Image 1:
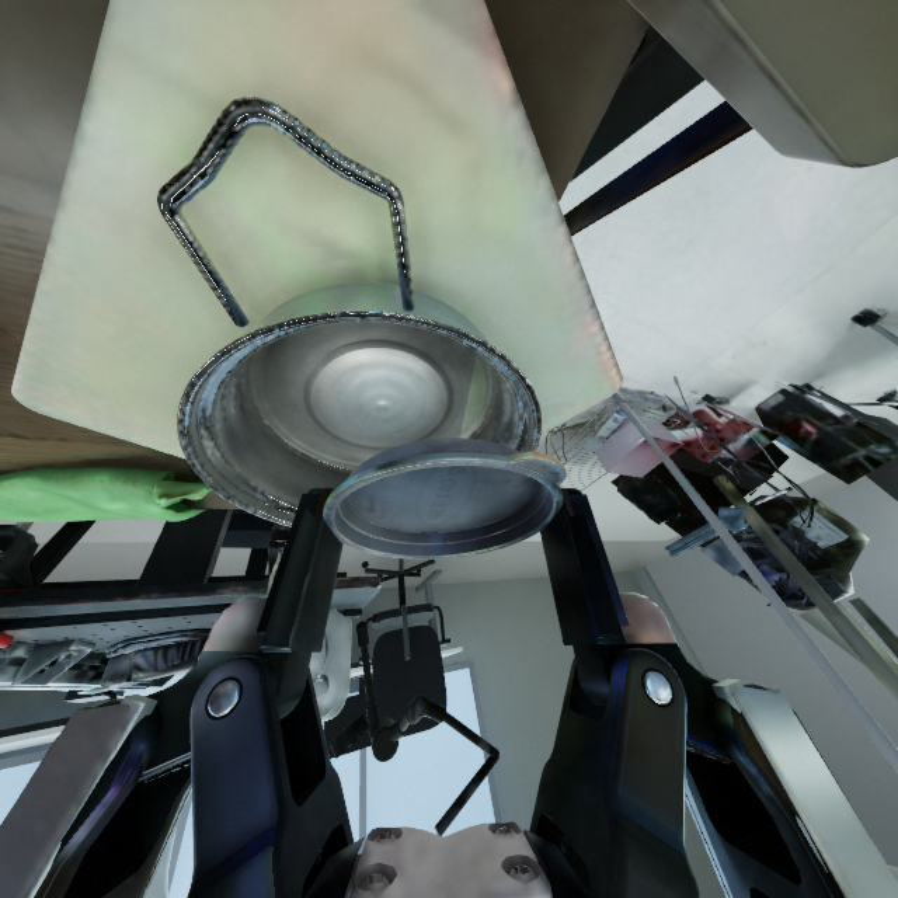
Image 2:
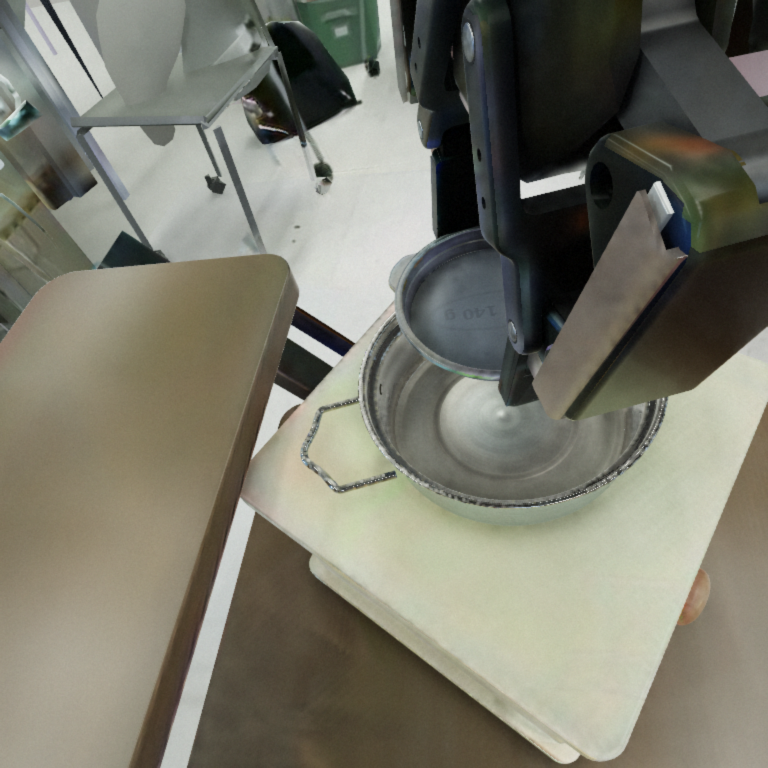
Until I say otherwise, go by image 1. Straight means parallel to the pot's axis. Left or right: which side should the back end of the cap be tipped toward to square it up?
Right
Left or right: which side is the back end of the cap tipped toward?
Left
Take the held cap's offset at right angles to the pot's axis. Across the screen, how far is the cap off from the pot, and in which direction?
17 mm to the right
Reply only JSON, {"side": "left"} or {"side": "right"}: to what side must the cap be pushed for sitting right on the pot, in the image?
{"side": "left"}
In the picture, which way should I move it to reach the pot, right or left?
left
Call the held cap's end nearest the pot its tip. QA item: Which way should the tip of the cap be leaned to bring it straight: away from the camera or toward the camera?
The tip should be leaned 2° away from the camera.
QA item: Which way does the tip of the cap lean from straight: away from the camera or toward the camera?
The tip leans 2° toward the camera.
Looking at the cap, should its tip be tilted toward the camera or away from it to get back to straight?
away
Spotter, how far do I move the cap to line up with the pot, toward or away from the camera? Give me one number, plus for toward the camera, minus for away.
+3 mm
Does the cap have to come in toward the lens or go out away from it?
in
